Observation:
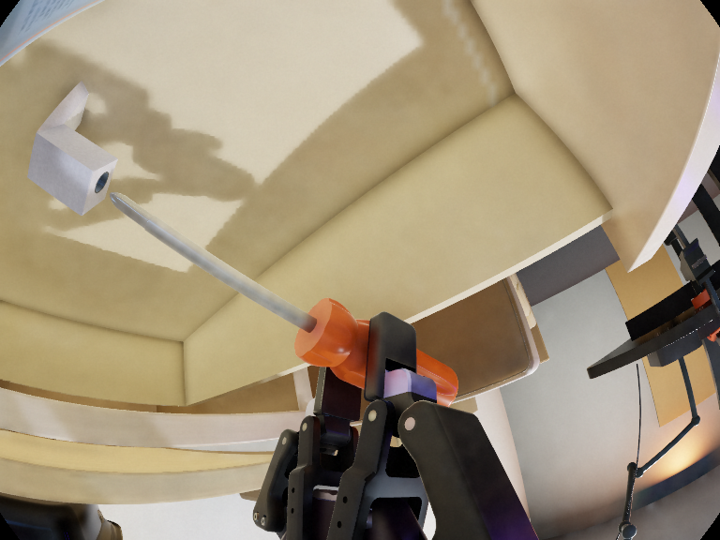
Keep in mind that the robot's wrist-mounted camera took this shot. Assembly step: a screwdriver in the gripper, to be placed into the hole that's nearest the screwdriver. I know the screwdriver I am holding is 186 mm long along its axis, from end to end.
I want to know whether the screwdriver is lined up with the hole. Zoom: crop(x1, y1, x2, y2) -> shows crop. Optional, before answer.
crop(60, 130, 190, 260)
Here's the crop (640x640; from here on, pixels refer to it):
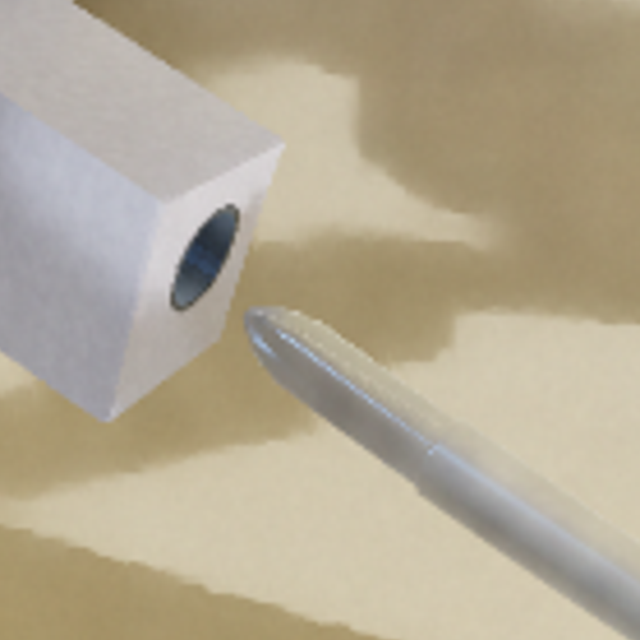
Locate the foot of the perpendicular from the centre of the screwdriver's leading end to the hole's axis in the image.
(278, 306)
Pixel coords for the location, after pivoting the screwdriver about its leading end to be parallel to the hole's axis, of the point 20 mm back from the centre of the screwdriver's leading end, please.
(437, 432)
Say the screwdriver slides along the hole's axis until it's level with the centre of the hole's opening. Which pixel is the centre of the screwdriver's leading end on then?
(171, 263)
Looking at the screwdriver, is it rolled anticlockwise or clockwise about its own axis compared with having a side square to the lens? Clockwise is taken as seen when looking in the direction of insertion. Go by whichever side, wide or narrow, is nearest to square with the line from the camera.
Anticlockwise
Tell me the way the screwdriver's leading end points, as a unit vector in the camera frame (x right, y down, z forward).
[-0.76, -0.52, -0.39]
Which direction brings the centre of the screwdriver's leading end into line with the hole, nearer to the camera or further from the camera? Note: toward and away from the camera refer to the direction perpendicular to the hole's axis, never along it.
Further
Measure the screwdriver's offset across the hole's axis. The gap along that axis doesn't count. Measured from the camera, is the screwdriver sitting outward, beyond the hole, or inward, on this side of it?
Inward
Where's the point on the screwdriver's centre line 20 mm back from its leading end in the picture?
(424, 445)
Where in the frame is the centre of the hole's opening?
(204, 258)
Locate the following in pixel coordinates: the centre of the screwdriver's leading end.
(247, 313)
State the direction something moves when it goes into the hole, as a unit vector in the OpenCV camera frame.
[-0.75, -0.46, -0.47]
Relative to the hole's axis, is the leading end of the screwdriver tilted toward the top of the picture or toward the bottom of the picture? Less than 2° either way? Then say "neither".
Up
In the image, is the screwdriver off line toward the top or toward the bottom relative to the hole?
Toward the bottom
